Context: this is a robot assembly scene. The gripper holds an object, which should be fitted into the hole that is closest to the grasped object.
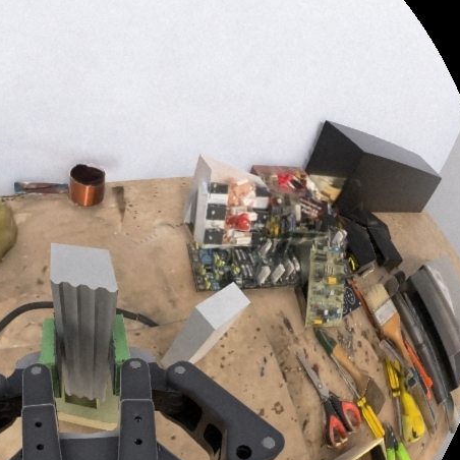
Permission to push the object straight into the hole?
Not yet. Tilt the object's top 12° toward the bottom of the picture, pivoting on its leading end. Shift the object 3.7 mm to the left. Then push it straight in.

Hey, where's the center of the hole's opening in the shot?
[79, 387]

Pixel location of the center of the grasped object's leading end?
[83, 381]

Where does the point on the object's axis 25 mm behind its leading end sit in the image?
[83, 364]

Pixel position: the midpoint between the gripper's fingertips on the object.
[84, 329]

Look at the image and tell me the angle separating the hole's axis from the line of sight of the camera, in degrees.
14

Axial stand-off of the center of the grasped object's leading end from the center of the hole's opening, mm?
Can't tell exactly from nearly end-on: roughly 0 to 23 mm. A side view would help.

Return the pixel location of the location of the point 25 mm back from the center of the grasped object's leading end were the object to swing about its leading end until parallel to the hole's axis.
[83, 371]

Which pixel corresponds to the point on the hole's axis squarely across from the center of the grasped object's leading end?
[78, 381]
